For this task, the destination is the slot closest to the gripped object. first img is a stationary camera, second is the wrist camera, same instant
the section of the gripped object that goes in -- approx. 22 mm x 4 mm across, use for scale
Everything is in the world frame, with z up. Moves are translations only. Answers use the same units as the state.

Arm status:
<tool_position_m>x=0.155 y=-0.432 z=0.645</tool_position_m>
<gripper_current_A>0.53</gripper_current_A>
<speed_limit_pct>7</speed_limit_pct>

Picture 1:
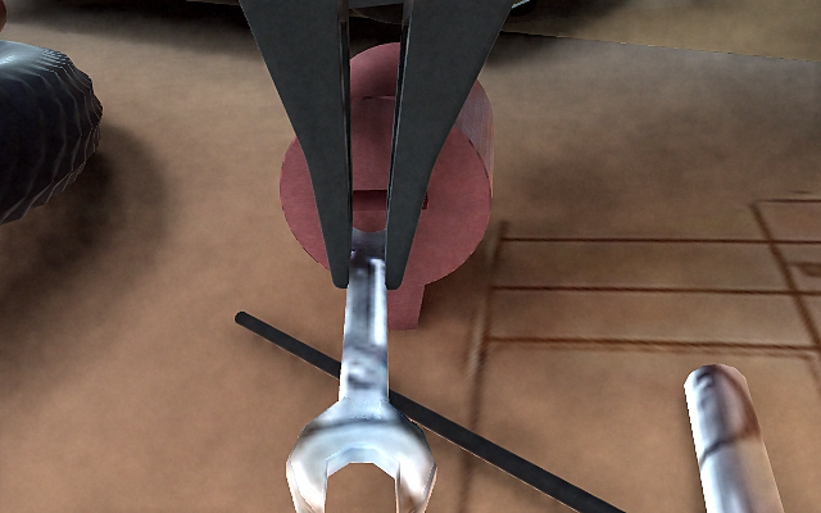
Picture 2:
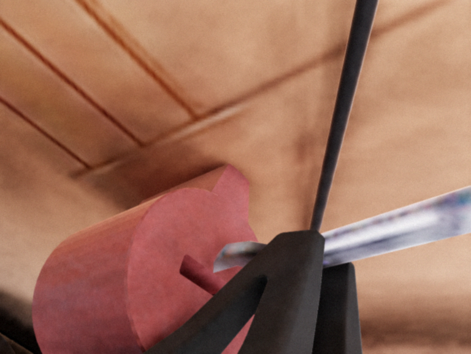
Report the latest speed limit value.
7%

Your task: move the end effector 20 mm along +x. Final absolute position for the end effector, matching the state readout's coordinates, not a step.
x=0.175 y=-0.432 z=0.645
